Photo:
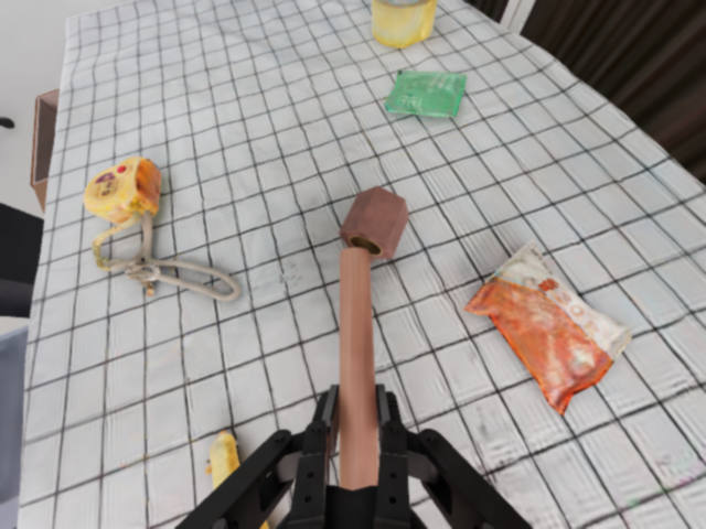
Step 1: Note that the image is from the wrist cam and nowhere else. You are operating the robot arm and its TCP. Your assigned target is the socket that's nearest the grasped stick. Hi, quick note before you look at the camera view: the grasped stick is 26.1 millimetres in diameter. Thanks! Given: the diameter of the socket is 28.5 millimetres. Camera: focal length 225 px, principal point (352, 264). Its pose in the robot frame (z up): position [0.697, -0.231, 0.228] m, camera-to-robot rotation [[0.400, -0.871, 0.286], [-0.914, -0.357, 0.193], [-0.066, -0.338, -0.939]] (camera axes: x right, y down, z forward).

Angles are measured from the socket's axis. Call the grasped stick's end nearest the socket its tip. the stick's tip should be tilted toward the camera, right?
yes

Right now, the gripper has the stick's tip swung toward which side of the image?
Left

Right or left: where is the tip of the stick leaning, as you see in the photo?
left

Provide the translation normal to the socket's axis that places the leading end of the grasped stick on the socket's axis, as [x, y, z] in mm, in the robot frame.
[0.0, -6.8, 2.2]

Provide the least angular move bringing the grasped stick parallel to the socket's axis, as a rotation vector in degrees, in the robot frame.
[0, 1, -25]

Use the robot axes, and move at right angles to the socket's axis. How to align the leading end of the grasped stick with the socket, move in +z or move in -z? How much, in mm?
Hard to tell from this view: probably between 3.0 mm -z and 7.0 mm +z. I'd look again from closer, or from another side.

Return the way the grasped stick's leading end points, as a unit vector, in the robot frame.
[0.91, 0.42, 0.02]

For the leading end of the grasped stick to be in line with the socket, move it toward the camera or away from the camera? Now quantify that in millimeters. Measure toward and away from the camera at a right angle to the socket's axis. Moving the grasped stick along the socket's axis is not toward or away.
Hard to tell from this view: somewhere between 11.0 mm toward and 0.0 mm. I'd look again from closer, or from another side.

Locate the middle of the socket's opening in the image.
(365, 246)

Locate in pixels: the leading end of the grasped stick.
(354, 252)

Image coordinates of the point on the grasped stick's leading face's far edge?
(352, 257)

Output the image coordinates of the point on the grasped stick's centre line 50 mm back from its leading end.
(355, 310)

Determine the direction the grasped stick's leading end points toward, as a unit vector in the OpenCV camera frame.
[-0.02, -0.95, 0.32]

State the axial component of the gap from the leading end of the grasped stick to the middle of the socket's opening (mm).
8.2 mm

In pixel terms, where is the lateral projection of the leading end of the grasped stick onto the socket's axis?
(361, 254)

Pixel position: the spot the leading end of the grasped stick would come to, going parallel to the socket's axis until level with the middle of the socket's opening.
(358, 244)
